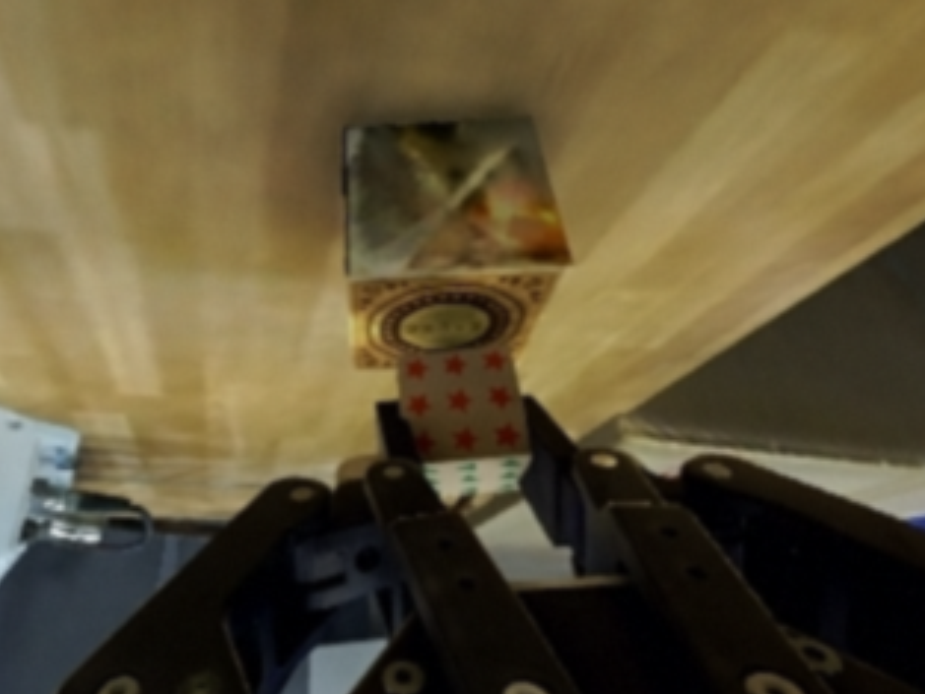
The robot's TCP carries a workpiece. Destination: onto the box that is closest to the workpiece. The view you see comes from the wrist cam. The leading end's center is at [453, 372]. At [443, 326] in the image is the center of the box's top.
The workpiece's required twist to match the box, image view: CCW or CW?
CW
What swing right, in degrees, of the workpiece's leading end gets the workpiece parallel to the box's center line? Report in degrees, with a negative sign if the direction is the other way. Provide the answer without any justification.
1
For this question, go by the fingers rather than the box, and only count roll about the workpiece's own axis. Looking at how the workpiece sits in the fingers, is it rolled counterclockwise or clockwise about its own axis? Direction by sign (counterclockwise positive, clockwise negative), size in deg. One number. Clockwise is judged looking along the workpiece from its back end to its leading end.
8
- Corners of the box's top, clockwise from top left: [344, 276], [568, 265], [520, 365], [351, 372]
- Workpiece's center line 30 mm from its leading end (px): [469, 478]
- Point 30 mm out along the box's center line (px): [457, 423]
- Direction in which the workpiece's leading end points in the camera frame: [-0.02, -0.82, 0.57]
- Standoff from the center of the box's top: 15.2 mm
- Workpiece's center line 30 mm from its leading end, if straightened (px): [467, 479]
